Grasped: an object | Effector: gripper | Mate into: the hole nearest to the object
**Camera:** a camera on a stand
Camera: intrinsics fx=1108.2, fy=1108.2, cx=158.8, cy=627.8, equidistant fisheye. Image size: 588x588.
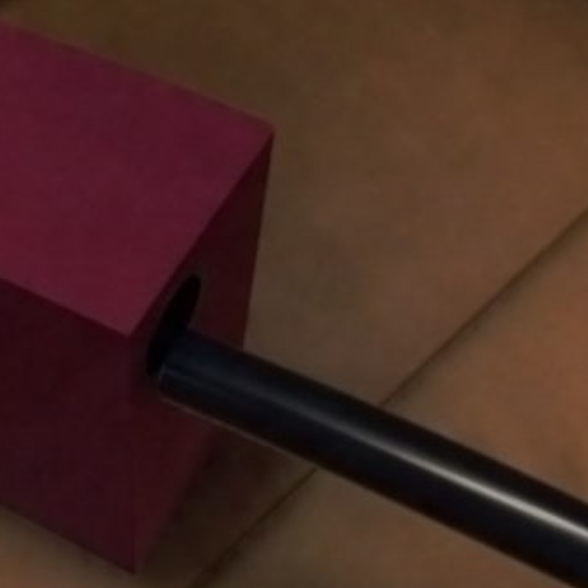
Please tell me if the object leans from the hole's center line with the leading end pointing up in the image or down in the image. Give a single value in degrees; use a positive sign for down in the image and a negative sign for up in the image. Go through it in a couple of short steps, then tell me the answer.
Leading end at (176, 363)
50 mm back along its center line: (539, 525)
If it were straight, that would be at (526, 543)
The difference has a component of 22.3 px up in the image
At about 8.18 px/mm, that's 22.3 / 8.18 = 2.7 mm
Its rear end leans asin(2.7 / 50) = 3° that way, so its leading end points down in the image
Answer: 3

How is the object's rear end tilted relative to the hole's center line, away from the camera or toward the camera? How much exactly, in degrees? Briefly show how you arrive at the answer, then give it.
If it were straight, the object would be seen about 77° from end-on
It's seen about 68° from end-on
Its rear end leans 77 - 68 = 9° toward the camera, so its leading end points away from the camera
Answer: 9° toward

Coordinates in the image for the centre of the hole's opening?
(174, 324)

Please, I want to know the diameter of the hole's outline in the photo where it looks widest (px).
111

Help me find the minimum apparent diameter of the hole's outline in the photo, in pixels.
28

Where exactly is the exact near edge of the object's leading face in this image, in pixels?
(162, 357)

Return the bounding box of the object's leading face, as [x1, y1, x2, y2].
[155, 327, 195, 399]

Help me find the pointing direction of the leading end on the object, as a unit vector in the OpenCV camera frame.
[-0.85, -0.44, 0.29]

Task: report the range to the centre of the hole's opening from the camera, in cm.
14.5 cm

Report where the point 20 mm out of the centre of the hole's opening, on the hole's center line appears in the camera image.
(312, 391)

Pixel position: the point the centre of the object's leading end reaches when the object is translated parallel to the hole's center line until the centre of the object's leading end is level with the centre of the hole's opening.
(157, 354)
